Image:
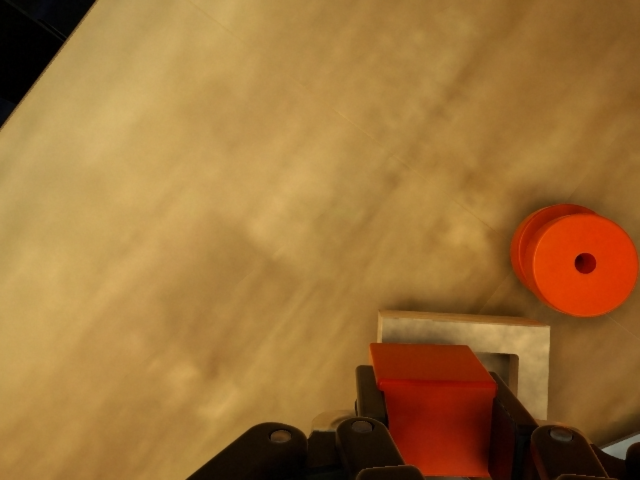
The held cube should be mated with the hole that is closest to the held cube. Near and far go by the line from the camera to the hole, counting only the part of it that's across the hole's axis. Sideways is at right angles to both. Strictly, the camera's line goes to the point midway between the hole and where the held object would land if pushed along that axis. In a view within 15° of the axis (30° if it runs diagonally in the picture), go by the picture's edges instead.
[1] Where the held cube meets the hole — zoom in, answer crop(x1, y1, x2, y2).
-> crop(200, 120, 560, 480)
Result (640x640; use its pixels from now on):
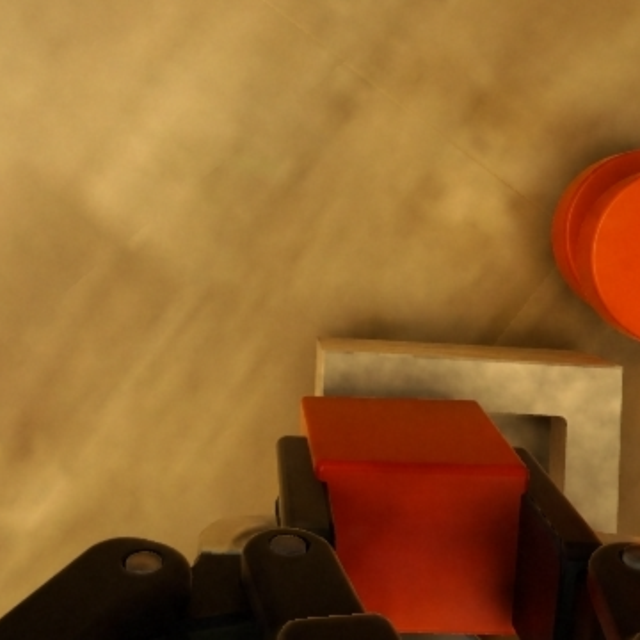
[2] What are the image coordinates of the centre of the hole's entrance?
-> (461, 499)
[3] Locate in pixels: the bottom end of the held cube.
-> (385, 468)
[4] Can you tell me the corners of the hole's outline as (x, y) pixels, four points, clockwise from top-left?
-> (363, 404), (567, 416), (560, 595), (356, 580)
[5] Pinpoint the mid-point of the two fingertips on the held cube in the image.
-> (397, 492)
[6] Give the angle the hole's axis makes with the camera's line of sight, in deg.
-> 18
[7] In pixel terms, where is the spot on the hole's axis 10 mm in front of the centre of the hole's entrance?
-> (471, 514)
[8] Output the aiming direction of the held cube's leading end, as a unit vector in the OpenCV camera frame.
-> [0.03, -0.13, 0.99]
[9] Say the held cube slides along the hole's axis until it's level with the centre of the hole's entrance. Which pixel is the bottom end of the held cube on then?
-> (383, 462)
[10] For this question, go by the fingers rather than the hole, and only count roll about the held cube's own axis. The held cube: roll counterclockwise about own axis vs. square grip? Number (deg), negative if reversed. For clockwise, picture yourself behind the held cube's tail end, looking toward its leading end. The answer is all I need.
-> 1
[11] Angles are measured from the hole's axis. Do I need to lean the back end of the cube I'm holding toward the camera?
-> Yes.
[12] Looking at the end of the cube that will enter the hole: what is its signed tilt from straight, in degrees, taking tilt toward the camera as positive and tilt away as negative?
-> 9°
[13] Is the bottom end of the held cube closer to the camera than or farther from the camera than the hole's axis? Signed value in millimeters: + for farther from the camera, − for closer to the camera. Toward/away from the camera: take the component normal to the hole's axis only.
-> -13
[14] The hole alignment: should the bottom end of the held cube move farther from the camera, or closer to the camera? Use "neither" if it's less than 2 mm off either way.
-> farther
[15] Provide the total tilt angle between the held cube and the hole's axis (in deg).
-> 9
